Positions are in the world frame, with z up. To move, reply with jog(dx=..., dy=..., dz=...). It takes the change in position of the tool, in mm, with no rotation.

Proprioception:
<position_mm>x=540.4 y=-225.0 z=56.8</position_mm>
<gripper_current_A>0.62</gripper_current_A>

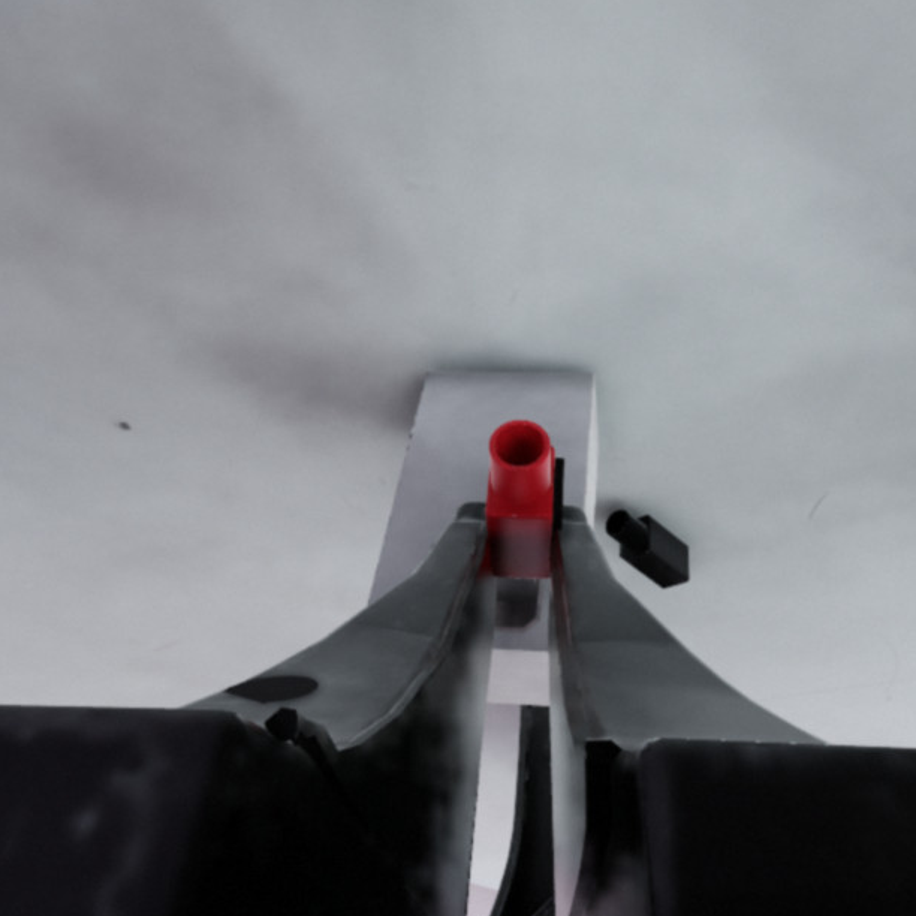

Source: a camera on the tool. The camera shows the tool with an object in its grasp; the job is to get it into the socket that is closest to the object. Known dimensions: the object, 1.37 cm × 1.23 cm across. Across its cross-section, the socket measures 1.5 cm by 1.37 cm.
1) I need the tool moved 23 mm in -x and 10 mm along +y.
jog(dx=-23.0, dy=10.0, dz=0.0)
